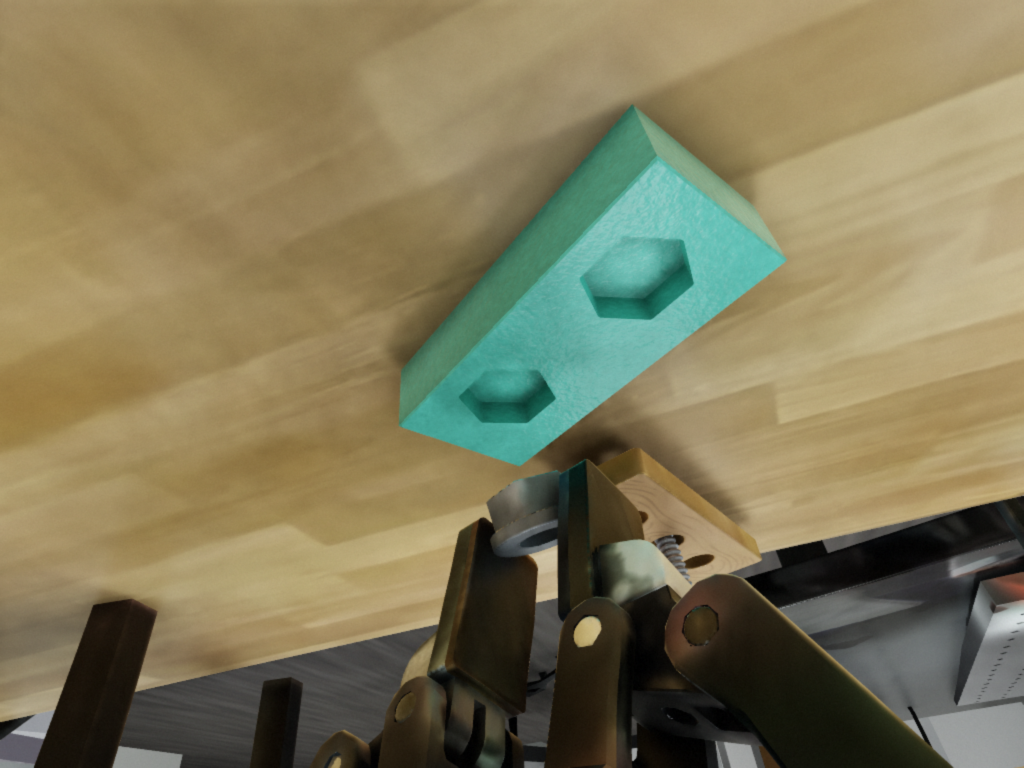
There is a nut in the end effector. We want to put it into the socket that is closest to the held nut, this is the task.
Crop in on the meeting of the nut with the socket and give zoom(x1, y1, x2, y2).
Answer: zoom(420, 360, 660, 600)
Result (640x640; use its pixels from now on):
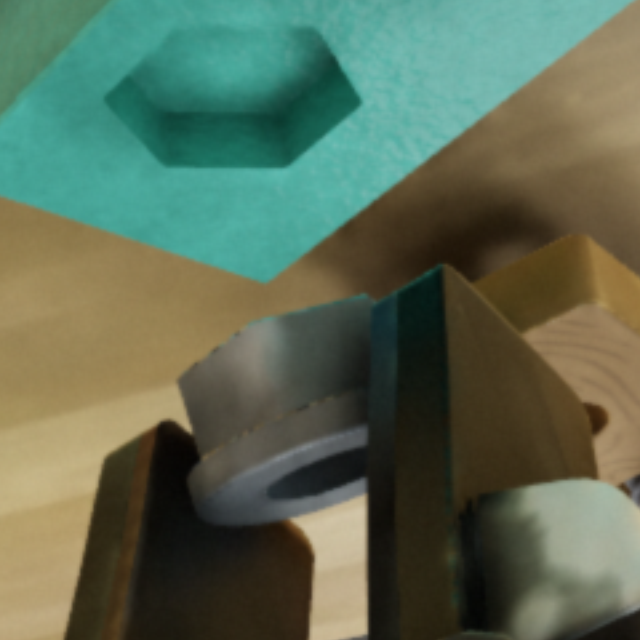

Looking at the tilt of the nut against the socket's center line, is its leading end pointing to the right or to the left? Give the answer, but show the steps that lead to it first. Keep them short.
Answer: Leading end at x=289, y=348
10 mm back along its center line: x=326, y=455
If it were straight, that would be at x=302, y=452
The difference has a component of 24.2 px to the right
At about 11.77 px/mm, that's 24.2 / 11.77 = 2.1 mm
Its back end leans asin(2.1 / 10) = 12° that way, so its leading end points to the left
So: left

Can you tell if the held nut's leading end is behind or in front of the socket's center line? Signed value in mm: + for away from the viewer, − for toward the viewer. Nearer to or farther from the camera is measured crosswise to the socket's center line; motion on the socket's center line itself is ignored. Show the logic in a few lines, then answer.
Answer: Leading end at x=289, y=348, socket at x=234, y=101
Gap along the axis ≈ 23.9 mm
Pushed straight in, it lands at x=264, y=134
Its miss has a component of 35.9 px away from the viewer
Scale that way ≈ 6.31 px/mm
Offset = 35.9 / 6.31 = 5.7 mm
So: 5.7

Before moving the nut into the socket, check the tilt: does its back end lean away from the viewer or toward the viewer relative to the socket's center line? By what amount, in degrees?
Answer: 11° away
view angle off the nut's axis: 72°
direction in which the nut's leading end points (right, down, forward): [-0.30, -0.83, 0.48]
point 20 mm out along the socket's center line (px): x=253, y=279
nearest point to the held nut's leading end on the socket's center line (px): x=257, y=318
